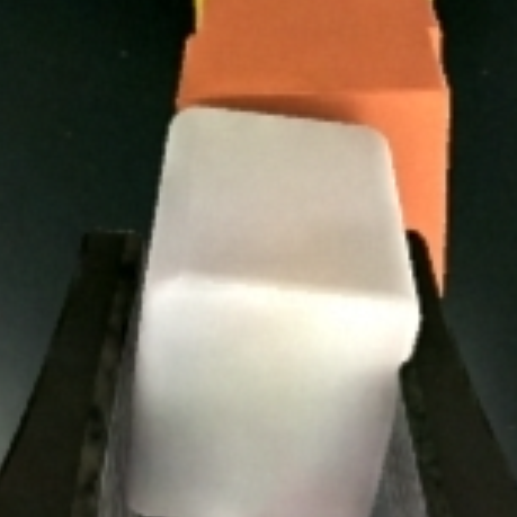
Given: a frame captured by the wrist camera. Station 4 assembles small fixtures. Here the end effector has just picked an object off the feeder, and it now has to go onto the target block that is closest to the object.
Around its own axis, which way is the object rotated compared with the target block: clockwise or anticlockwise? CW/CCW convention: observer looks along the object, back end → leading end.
Clockwise
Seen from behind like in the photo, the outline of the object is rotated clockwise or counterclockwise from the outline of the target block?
clockwise
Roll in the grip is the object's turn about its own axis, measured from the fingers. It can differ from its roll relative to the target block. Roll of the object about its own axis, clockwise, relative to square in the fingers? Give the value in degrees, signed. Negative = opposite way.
9
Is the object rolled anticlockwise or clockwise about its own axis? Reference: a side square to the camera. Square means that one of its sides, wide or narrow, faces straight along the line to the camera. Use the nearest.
Clockwise
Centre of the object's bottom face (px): (265,221)
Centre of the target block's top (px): (315,211)
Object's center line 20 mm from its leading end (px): (264,337)
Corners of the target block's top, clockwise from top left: (174,95), (451,86), (443,316), (194,322)
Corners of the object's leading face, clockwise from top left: (173,98), (392,124), (347,332), (148,311)
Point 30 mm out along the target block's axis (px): (324,392)
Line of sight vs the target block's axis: 37 deg
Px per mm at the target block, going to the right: 7.9
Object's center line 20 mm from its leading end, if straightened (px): (262,337)
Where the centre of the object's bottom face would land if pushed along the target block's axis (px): (265,210)
